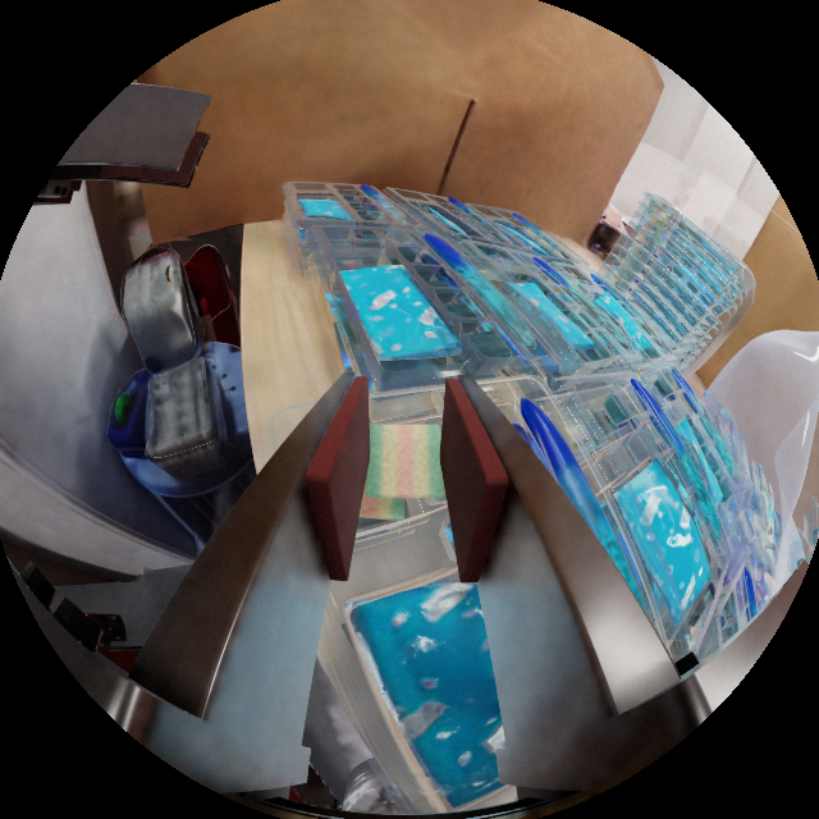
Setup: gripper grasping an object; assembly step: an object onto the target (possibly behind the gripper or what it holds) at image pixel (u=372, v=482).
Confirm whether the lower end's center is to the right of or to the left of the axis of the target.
right
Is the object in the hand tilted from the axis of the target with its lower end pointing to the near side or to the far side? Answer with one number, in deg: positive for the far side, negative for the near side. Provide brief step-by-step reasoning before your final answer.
If it were straight, the object would be seen about 29° from end-on
It's seen about 22° from end-on
Its top leans 29 - 22 = 7° to the near side, so its lower end points to the far side
Final answer: 7
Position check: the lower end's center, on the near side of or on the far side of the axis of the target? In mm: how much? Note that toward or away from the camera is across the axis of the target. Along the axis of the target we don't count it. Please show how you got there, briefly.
Lower end at (404, 461), target at (372, 482)
Gap along the axis ≈ 10.6 mm
Pushed straight on, it lands at (397, 476)
Its miss has a component of 15.2 px to the far side
Scale that way ≈ 2.94 px/mm
Offset = 15.2 / 2.94 = 5.2 mm
Final answer: 5.2 mm to the far side
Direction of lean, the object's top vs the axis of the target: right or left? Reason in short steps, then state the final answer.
Lower end at (404, 461)
10 mm back along its center line: (405, 446)
If it were straight, that would be at (413, 444)
The difference has a component of 6.6 px left
At about 3.98 px/mm, that's 6.6 / 3.98 = 1.7 mm
Its top leans asin(1.7 / 10) = 10° that way, so its lower end points right
Final answer: left
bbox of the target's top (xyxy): [333, 446, 406, 519]
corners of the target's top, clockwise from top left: (342, 446), (406, 455), (405, 519), (333, 511)
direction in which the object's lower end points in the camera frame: [-0.04, 0.54, 0.84]
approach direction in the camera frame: [-0.24, 0.58, 0.78]
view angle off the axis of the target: 23 degrees
